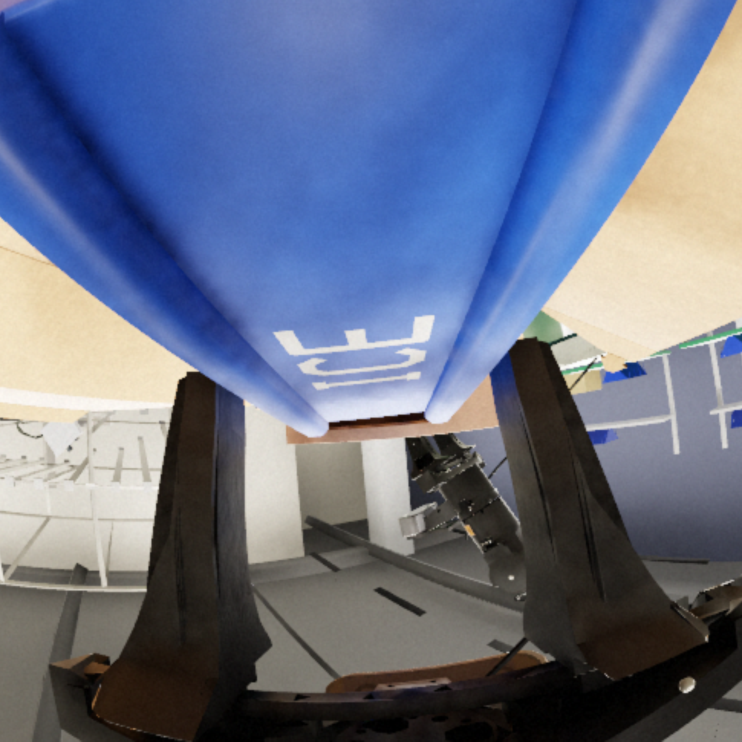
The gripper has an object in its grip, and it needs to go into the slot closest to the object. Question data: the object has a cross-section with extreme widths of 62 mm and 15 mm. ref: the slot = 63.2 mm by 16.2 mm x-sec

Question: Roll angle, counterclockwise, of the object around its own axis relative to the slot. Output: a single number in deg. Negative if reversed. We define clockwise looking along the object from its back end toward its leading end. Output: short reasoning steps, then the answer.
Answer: Across its leading end, its midline runs from x=305, y=420 to x=446, y=405
Matched to the slot, that would run from x=305, y=418 to x=446, y=407
So it's rolled about 2° counterclockwise
So: +2

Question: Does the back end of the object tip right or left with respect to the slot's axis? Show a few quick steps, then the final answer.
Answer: Leading end at x=375, y=414
50 mm back along its center line: x=370, y=392
If it were straight, that would be at x=375, y=416
The difference has a component of 4.7 px left
At about 3.05 px/mm, that's 4.7 / 3.05 = 1.5 mm
Its back end leans asin(1.5 / 50) = 2° that way, so its leading end points right
So: Left

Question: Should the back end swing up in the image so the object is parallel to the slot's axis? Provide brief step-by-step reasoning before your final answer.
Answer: Leading end at x=375, y=414
50 mm back along its center line: x=370, y=392
If it were straight, that would be at x=375, y=416
The difference has a component of 23.5 px up in the image
At about 2.99 px/mm, that's 23.5 / 2.99 = 7.9 mm
Its back end leans asin(7.9 / 50) = 9° that way, so its leading end points down in the image
So: No
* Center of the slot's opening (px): x=379, y=409
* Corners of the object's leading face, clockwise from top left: x=304, y=404, x=443, y=388, x=448, y=421, x=306, y=437
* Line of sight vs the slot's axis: 0°

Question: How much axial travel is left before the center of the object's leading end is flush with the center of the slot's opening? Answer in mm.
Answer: Unclear from nearly end-on: about 3 to 25 mm. A look from the side would help.
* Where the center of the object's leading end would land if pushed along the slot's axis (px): x=375, y=414
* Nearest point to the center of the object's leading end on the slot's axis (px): x=379, y=409
